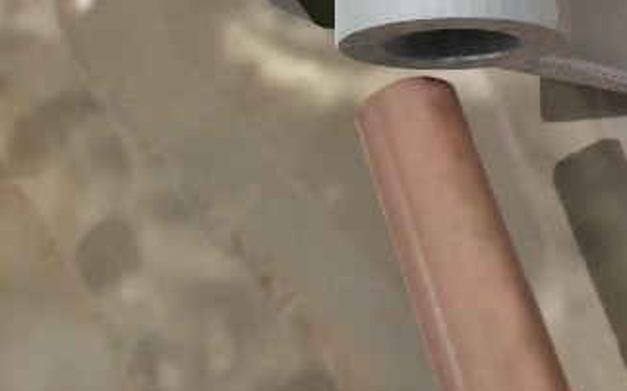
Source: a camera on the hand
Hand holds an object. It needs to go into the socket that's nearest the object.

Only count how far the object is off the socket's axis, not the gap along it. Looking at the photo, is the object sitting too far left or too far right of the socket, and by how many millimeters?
Too far left, 4.8 mm
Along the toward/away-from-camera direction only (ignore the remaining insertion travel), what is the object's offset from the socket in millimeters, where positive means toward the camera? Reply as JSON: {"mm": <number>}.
{"mm": -2.8}
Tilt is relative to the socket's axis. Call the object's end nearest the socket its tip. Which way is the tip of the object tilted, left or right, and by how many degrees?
Left, 17 degrees
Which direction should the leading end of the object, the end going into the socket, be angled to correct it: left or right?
right
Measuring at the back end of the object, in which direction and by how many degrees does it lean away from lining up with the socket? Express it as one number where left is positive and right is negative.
-17°
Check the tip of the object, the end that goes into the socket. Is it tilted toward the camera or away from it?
Away from it
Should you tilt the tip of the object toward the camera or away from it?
toward
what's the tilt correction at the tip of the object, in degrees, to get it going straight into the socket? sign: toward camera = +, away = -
+14°
